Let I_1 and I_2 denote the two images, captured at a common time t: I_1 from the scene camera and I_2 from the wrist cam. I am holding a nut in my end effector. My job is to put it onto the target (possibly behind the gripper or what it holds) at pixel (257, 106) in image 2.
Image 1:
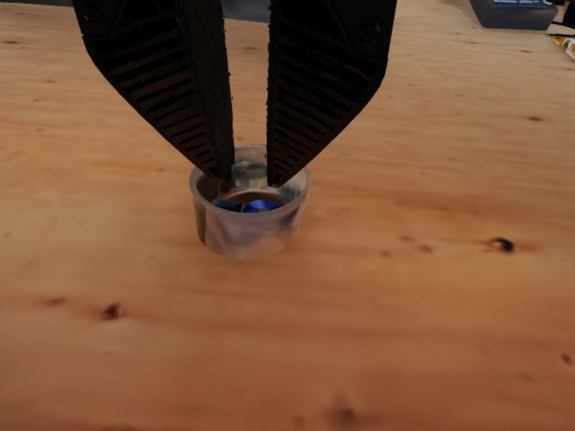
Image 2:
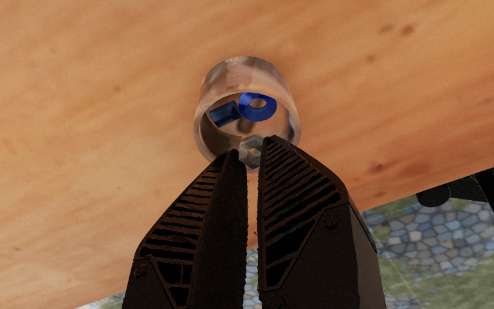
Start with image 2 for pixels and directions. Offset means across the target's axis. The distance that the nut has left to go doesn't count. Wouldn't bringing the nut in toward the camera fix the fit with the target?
Yes
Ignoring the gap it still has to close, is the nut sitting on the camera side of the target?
No
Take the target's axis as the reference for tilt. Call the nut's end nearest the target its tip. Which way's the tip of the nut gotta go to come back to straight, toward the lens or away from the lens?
Toward
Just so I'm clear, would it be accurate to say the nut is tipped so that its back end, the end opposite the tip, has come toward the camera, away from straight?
Yes
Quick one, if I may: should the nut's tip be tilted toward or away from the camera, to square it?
Toward
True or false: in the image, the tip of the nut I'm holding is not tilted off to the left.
True
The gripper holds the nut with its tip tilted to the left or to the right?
The tip is tilted to the right.
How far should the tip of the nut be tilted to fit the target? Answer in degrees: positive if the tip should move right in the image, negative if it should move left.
-9°
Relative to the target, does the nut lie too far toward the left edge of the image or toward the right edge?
It lies too far toward the left edge.
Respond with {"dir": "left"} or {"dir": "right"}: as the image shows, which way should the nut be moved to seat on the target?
{"dir": "right"}
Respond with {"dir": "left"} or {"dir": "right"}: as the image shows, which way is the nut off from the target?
{"dir": "left"}
